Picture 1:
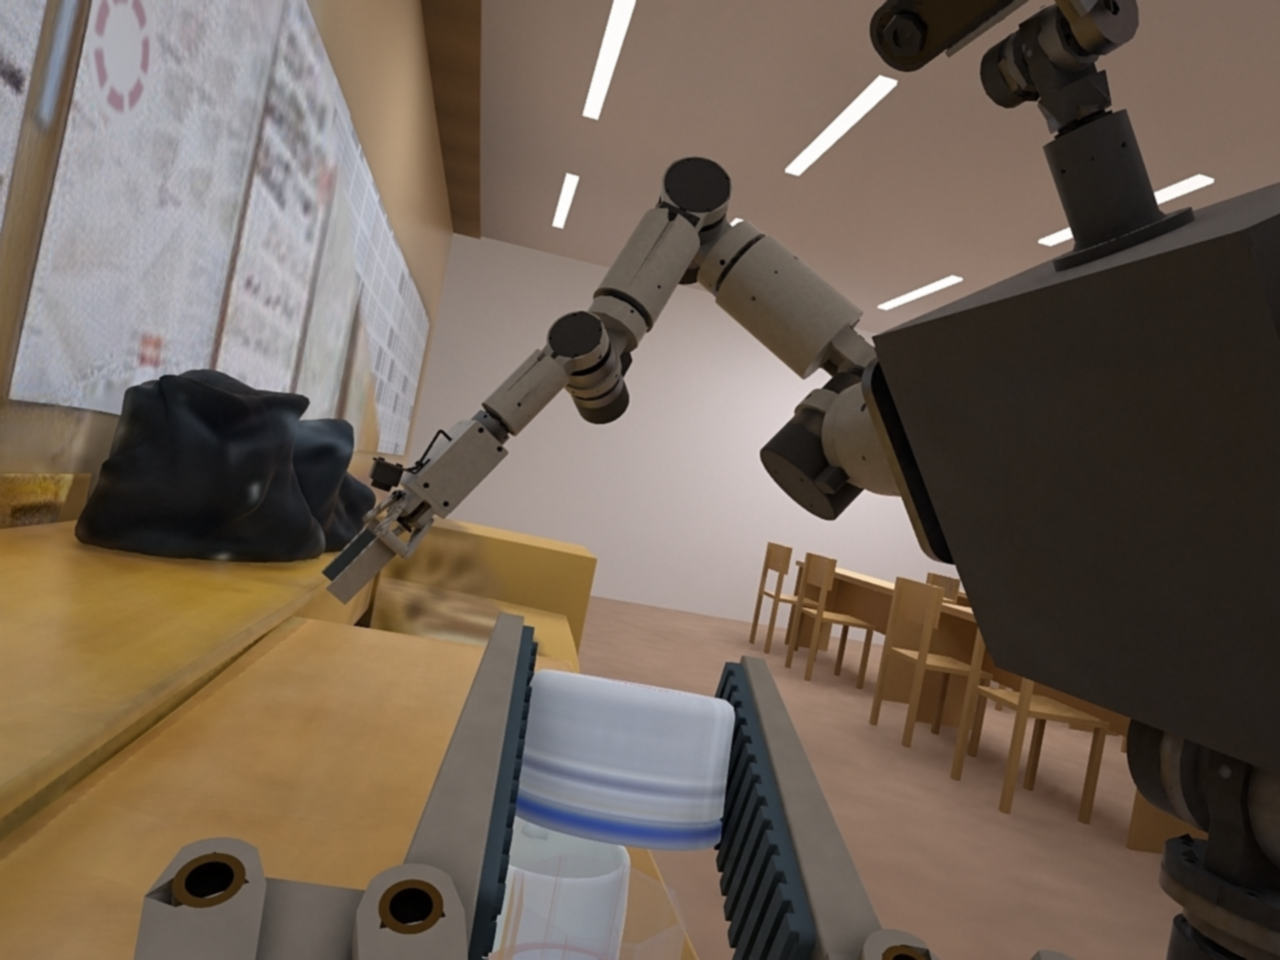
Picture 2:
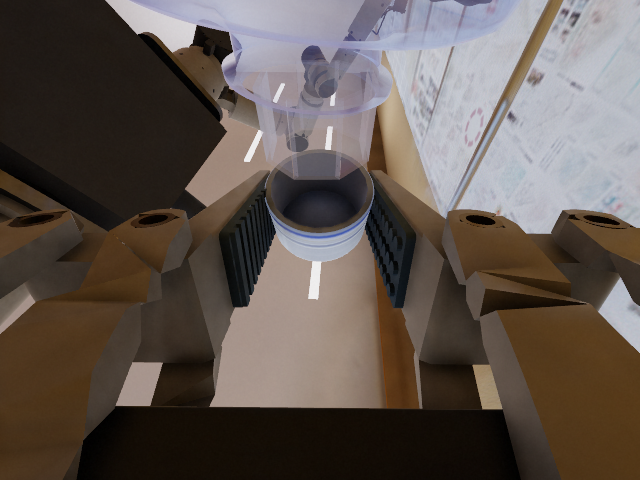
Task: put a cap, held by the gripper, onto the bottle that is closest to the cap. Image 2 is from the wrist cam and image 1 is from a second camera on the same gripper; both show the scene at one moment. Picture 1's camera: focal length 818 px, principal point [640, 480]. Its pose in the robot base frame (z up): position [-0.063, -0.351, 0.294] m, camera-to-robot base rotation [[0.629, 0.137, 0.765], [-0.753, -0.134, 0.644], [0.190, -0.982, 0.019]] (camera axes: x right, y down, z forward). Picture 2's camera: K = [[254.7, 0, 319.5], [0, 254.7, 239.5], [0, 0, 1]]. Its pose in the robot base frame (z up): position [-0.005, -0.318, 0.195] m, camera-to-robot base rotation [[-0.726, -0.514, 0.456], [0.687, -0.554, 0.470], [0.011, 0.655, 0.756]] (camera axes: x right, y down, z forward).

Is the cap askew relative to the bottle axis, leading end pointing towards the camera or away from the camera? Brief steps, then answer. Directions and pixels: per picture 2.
Leading end at [319, 186]
20 mm back along its center line: [319, 222]
If it were straight, that would be at [319, 231]
The difference has a component of 7.9 px away from the camera
At about 1.94 px/mm, that's 7.9 / 1.94 = 4.1 mm
Its back end leans asin(4.1 / 20) = 12° that way, so its leading end points towards the camera
Answer: towards
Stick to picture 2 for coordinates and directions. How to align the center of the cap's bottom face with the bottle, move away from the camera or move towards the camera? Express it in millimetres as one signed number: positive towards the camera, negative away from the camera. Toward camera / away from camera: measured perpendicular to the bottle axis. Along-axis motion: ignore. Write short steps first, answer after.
Picture 2: leading end at [319, 186], bottle at [318, 150]
Picture 1: leading end at [611, 821], bottle at [597, 896]
Let g be the gap along the axis, d the offset away from picture 2's camera, and s the offset to the right in picture 2
s ≈ 0.1 mm
In picture 2 it looks 10.5 mm out along the axis: 0.87 g - 0.5 d = 10.5
In picture 1 it looks 10.7 mm out along the axis: 0.9 g + 0.43 d - 0.06 s = 10.7
Solving: g = 12.0 mm, d = -0.2 mm
Answer: -0.2
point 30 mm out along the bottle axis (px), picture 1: [634, 706]
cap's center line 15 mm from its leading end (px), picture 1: [627, 721]
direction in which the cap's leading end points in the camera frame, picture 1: [-0.16, 0.96, -0.22]
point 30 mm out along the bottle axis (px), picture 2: [319, 226]
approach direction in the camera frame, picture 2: [-0.01, -0.65, -0.76]
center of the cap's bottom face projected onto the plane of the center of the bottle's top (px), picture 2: [318, 151]
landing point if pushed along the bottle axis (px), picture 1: [597, 897]
